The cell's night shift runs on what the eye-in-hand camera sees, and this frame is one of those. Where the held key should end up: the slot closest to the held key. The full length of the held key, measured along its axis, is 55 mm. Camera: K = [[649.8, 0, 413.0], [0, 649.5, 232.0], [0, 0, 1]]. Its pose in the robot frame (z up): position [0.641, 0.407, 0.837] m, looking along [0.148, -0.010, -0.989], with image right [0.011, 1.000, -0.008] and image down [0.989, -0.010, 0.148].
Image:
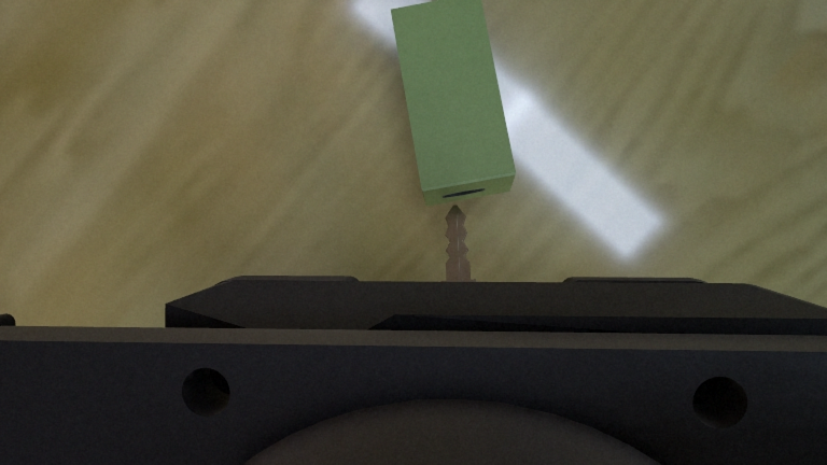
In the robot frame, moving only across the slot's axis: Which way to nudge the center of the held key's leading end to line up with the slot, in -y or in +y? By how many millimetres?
2.5 mm +y

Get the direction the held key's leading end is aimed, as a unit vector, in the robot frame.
[-0.91, -0.02, -0.42]

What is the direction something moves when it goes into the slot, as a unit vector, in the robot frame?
[-0.94, -0.16, -0.32]

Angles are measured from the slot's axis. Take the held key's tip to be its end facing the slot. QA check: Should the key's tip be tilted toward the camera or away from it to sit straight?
The tip should be tilted 7° toward the camera.

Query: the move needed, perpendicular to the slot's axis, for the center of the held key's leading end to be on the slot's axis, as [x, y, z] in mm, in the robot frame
[-0.4, 2.5, 0.0]

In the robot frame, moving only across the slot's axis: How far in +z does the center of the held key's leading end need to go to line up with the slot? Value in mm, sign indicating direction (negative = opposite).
0.0
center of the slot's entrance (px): (463, 193)
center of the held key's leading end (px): (455, 205)
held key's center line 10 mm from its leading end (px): (456, 246)
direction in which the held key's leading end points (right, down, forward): [-0.03, -0.96, 0.28]
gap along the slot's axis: 2.6 mm
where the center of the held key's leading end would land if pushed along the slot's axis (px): (453, 195)
